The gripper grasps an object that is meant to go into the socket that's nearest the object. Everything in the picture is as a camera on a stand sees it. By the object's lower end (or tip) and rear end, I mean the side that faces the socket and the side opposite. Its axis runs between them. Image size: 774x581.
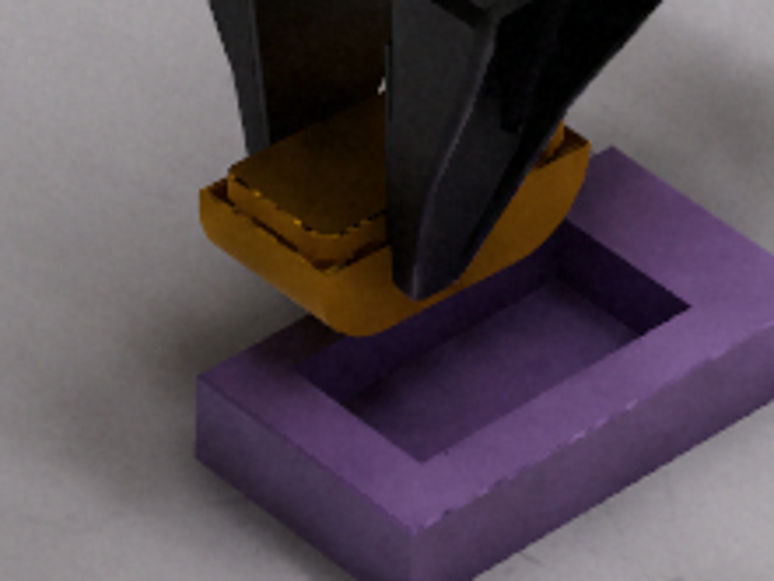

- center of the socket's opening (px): (492, 337)
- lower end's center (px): (389, 253)
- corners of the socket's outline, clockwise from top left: (290, 368), (561, 216), (692, 306), (420, 464)
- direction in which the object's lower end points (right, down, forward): [-0.09, 0.79, 0.61]
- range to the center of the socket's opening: 121.2 cm
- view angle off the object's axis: 53.3°
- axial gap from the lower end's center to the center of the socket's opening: 5.4 mm
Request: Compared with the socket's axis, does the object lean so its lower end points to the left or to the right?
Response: left
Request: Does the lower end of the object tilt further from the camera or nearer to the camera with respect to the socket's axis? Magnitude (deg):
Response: 2.4° nearer
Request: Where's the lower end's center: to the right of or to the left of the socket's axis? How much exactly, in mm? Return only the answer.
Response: 18.6 mm left
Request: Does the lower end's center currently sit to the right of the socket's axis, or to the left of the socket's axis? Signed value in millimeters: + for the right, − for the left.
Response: -18.6
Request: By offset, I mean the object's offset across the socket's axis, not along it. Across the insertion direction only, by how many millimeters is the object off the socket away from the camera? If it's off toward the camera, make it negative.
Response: +15.3 mm
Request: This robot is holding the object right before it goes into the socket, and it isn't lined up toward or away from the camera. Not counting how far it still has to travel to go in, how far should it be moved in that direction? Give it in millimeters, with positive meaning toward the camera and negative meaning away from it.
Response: +15.3 mm
